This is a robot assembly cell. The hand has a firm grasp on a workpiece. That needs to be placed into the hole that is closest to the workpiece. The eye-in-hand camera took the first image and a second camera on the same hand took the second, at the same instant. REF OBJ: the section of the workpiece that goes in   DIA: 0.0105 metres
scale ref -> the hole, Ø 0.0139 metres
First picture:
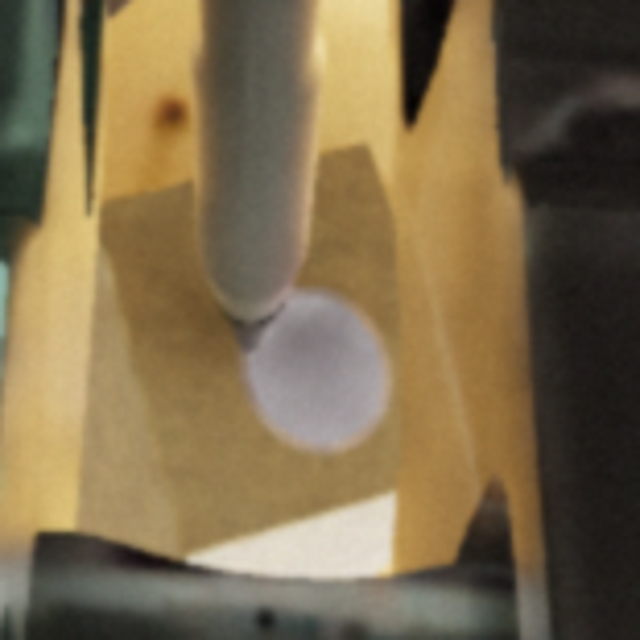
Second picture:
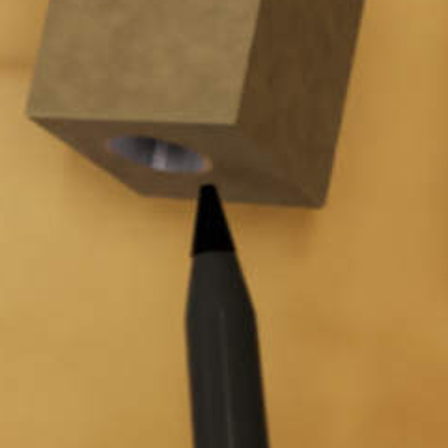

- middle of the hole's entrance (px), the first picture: [315, 367]
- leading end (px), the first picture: [249, 341]
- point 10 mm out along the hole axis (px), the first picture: [348, 327]
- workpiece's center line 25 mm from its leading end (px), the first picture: [254, 202]
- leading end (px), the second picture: [207, 186]
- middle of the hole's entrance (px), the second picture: [157, 154]
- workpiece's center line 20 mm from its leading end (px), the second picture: [220, 329]
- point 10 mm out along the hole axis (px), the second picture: [143, 223]
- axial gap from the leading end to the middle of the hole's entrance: 3 mm
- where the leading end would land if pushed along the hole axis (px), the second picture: [211, 164]
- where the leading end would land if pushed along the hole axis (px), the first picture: [240, 354]
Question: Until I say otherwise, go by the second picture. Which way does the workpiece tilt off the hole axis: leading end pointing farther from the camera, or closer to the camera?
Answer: closer
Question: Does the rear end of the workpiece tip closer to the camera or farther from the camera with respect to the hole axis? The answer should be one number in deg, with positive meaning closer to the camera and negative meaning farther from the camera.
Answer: -2
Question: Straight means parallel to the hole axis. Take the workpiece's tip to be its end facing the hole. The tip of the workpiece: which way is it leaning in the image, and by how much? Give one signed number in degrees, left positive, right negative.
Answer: 16°
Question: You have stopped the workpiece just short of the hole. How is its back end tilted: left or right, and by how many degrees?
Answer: Right, 16°
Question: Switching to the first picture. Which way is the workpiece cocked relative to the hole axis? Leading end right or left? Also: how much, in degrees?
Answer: 16° right
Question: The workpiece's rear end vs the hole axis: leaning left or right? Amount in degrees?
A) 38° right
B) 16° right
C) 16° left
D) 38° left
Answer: C
